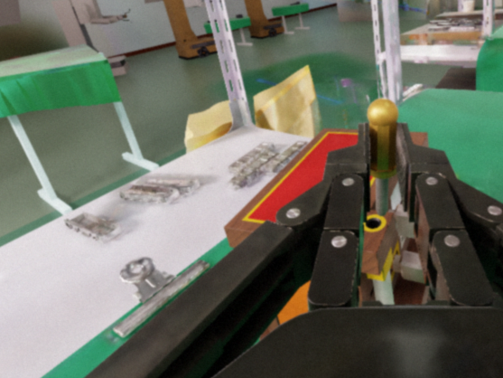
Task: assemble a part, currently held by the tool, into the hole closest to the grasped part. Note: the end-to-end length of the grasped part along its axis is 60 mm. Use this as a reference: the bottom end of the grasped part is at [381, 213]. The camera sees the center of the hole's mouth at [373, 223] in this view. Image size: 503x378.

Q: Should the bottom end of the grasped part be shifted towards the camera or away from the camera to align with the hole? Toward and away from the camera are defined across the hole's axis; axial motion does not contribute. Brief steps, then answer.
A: Leading end at [381, 213], hole at [373, 223]
Gap along the axis ≈ 7.6 mm
Pushed straight in, it lands at [383, 226]
Its miss has a component of 4.9 px towards the camera
Scale that way ≈ 1.33 px/mm
Offset = 4.9 / 1.33 = 3.7 mm
Answer: away
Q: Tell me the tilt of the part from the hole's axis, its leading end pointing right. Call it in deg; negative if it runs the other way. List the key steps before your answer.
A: Leading end at [381, 213]
50 mm back along its center line: [382, 120]
If it were straight, that would be at [369, 121]
The difference has a component of 13.2 px right
At about 2.24 px/mm, that's 13.2 / 2.24 = 5.9 mm
Its top leans asin(5.9 / 50) = 7° that way, so its leading end points left
Answer: -7
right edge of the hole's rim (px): [380, 222]
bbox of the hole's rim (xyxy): [366, 218, 380, 227]
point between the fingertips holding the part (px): [382, 140]
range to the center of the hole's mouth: 19.3 cm
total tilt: 7°
